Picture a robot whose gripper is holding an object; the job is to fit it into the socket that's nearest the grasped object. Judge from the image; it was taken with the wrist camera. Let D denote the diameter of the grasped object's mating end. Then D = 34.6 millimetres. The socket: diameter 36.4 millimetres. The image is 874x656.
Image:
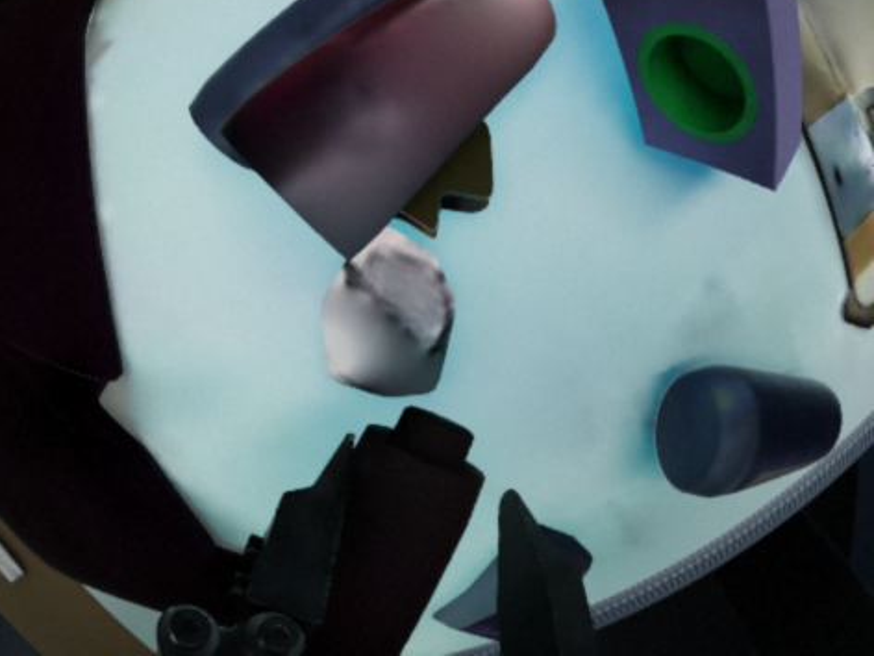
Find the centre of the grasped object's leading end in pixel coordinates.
(441, 419)
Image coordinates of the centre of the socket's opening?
(695, 85)
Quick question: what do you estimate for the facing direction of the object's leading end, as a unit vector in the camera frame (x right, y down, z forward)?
[0.40, -0.91, 0.10]
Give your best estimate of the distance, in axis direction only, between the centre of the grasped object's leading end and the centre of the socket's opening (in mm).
127.3
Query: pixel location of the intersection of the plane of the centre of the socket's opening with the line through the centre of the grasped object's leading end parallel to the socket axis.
(714, 114)
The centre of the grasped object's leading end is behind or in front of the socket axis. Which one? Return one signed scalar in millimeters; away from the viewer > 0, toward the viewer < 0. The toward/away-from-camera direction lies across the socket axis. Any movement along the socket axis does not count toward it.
4.4
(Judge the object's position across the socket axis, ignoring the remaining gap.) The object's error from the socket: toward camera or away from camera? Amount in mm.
Away from camera, 4.4 mm.
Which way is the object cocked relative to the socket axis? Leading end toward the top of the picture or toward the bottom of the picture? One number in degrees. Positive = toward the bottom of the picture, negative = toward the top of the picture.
-22.5
